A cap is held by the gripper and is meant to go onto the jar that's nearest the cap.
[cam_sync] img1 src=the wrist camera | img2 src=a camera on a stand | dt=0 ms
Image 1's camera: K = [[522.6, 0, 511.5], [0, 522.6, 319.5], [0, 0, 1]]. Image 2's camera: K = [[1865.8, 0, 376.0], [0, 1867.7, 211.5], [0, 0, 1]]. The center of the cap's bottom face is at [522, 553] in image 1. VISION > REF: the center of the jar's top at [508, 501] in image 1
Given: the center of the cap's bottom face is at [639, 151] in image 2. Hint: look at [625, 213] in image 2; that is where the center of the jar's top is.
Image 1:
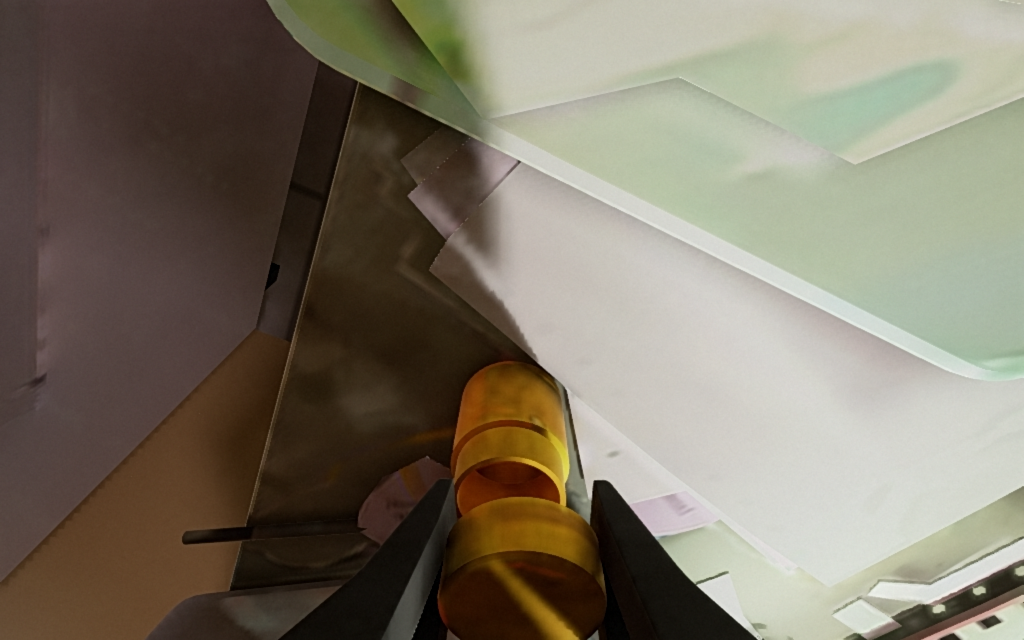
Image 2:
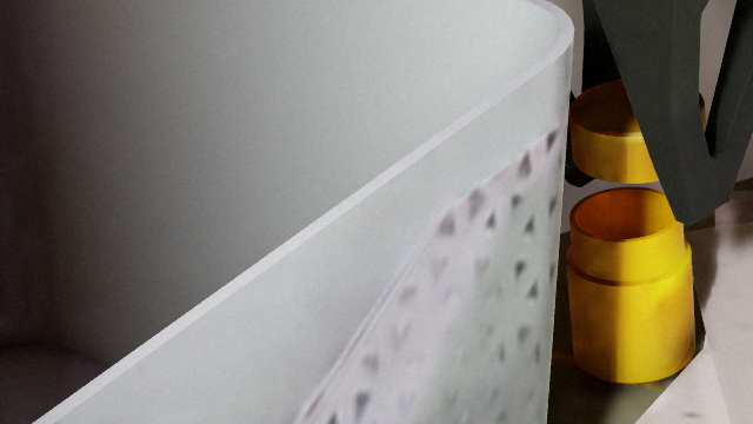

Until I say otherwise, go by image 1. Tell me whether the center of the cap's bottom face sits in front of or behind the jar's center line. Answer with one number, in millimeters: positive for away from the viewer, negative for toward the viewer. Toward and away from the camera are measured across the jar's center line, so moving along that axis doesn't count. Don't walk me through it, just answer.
-2.4
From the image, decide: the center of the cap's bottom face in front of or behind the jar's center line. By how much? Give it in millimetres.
2.4 mm in front
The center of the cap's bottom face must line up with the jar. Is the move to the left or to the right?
Left
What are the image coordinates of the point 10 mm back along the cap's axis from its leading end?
[521, 604]
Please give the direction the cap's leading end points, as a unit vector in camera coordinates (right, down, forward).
[0.03, -0.45, 0.89]
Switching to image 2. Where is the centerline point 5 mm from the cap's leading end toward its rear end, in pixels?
[638, 130]
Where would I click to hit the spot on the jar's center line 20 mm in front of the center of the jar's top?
[620, 131]
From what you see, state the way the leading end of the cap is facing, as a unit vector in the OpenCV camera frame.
[0.13, 0.87, 0.48]
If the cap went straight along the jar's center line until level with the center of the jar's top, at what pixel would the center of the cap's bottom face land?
[643, 213]
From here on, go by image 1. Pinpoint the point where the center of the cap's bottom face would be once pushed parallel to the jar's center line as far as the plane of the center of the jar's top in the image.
[522, 492]
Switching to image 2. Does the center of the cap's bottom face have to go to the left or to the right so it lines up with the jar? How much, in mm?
3.8 mm left
